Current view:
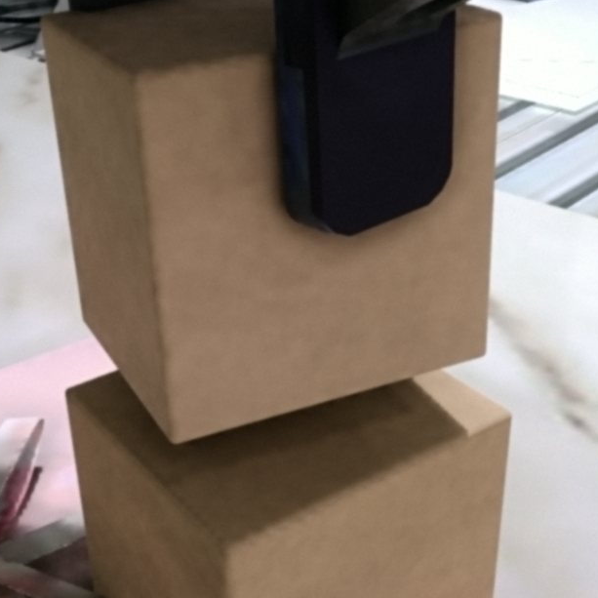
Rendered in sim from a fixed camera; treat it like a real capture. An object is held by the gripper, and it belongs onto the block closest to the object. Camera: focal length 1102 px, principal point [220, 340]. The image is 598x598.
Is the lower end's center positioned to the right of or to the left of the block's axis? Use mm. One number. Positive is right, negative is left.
-1
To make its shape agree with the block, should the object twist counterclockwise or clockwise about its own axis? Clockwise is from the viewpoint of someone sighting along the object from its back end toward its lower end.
counterclockwise
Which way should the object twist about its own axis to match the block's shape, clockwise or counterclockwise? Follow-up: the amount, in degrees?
10° counterclockwise
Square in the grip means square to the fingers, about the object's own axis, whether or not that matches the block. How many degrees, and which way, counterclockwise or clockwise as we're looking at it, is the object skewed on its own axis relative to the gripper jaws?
15 degrees clockwise
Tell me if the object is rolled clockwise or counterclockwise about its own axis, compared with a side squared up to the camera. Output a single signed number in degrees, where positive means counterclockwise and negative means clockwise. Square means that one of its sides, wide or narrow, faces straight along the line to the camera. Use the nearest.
+24
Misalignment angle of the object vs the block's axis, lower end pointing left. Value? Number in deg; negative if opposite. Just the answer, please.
-1
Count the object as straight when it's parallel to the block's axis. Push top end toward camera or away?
toward
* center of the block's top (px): [280, 398]
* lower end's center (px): [273, 339]
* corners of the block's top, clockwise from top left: [60, 387], [320, 290], [517, 411], [225, 551]
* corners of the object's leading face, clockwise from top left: [81, 322], [349, 258], [488, 357], [172, 448]
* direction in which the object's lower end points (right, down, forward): [0.07, 0.88, 0.46]
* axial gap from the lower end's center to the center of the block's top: 11 mm
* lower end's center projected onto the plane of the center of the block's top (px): [275, 399]
